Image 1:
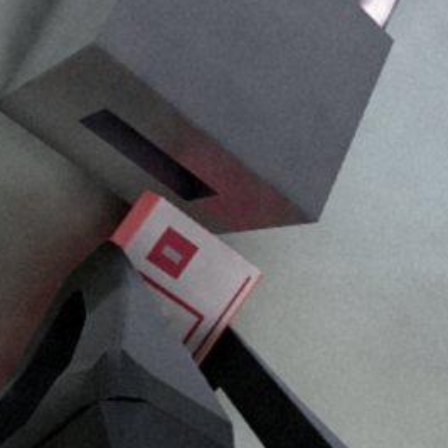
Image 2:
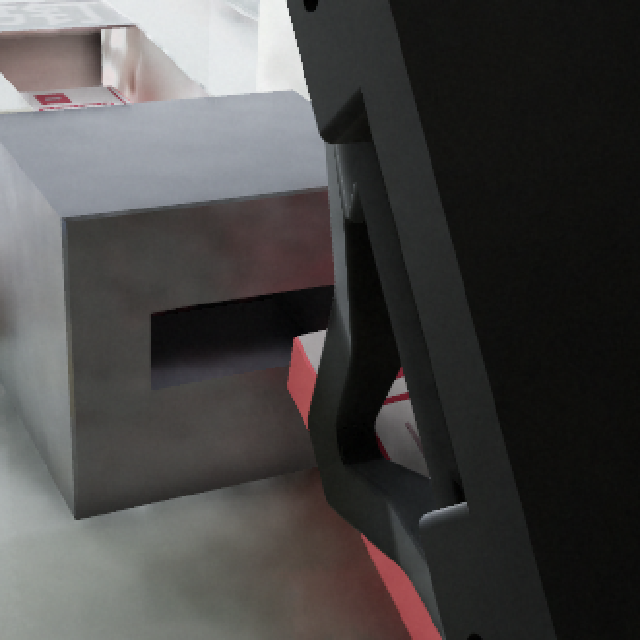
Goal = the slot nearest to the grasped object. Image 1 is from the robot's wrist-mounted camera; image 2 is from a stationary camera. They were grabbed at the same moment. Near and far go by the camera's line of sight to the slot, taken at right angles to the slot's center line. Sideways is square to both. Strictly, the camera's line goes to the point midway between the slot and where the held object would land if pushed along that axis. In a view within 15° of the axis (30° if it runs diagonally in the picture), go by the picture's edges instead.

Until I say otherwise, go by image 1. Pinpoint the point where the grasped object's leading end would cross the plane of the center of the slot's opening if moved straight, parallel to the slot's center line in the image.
(214, 211)

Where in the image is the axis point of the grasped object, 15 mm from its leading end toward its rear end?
(165, 286)

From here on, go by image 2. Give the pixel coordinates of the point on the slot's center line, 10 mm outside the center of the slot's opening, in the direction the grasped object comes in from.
(272, 365)

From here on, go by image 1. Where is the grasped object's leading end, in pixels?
(205, 231)

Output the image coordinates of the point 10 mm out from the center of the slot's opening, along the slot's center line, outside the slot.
(129, 197)

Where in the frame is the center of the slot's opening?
(149, 157)

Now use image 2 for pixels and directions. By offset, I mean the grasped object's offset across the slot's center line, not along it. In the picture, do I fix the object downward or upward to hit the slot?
Fix it downward in the picture.

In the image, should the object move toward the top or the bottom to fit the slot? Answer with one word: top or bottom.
bottom

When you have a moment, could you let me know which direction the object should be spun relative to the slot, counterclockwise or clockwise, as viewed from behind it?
Clockwise

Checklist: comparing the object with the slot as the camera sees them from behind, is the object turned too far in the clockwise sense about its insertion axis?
No

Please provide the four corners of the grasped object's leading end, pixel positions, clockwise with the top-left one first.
(292, 336), (467, 293), (452, 343), (286, 386)

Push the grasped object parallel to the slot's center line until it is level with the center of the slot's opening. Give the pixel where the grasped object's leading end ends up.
(360, 326)

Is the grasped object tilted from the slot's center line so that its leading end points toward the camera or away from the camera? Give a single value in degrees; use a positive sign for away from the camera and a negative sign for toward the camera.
-14

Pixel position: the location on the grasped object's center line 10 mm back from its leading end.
(402, 386)

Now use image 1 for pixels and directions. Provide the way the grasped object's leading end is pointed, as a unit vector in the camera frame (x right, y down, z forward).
[0.58, -0.81, 0.00]

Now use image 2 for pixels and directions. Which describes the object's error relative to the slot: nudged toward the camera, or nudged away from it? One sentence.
It's nudged away from the camera.

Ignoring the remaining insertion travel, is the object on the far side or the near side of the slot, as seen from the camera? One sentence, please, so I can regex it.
It is on the far side.

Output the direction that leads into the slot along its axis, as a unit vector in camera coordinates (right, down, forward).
[-0.43, -0.49, 0.76]

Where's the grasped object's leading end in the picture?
(376, 340)

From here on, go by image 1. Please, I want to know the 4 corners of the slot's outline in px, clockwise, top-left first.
(77, 120), (106, 107), (220, 194), (186, 201)

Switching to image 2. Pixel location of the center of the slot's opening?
(245, 335)

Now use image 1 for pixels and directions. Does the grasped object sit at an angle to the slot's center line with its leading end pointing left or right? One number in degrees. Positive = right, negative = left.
10
